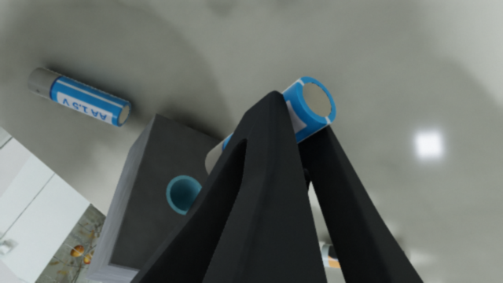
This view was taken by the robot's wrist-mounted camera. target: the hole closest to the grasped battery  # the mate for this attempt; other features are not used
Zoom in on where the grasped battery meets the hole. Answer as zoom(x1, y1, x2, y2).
zoom(100, 0, 350, 250)
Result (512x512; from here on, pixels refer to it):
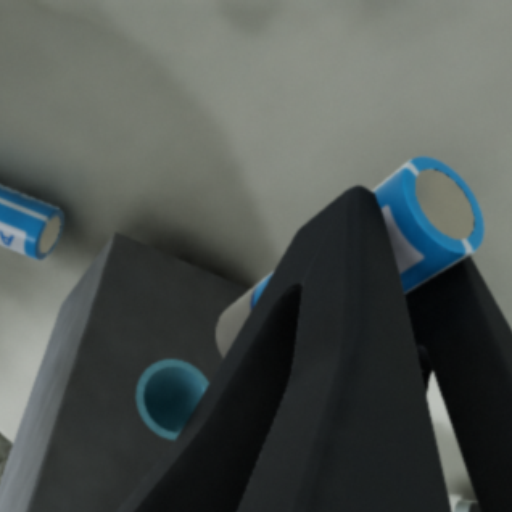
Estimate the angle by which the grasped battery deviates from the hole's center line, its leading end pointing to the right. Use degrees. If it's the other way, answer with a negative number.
0
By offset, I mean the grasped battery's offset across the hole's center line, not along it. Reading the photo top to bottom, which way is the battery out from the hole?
Toward the bottom
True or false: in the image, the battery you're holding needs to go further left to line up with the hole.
False
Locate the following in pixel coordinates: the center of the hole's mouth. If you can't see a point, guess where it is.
(176, 399)
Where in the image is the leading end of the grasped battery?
(246, 343)
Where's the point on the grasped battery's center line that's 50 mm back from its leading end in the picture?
(445, 203)
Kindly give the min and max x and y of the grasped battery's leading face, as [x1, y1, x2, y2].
[211, 308, 279, 381]
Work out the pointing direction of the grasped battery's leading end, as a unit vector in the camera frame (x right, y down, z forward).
[-0.56, 0.41, 0.72]
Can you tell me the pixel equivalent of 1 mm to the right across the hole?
4.4
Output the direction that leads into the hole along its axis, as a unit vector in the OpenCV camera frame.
[-0.56, 0.41, 0.72]
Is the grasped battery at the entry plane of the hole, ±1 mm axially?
no
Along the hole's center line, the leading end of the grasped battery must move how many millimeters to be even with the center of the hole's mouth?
34.5 mm
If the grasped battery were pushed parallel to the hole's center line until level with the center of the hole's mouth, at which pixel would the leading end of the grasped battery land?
(167, 401)
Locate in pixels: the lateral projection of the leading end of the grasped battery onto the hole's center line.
(256, 341)
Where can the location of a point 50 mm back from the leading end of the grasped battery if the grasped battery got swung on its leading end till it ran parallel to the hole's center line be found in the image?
(443, 201)
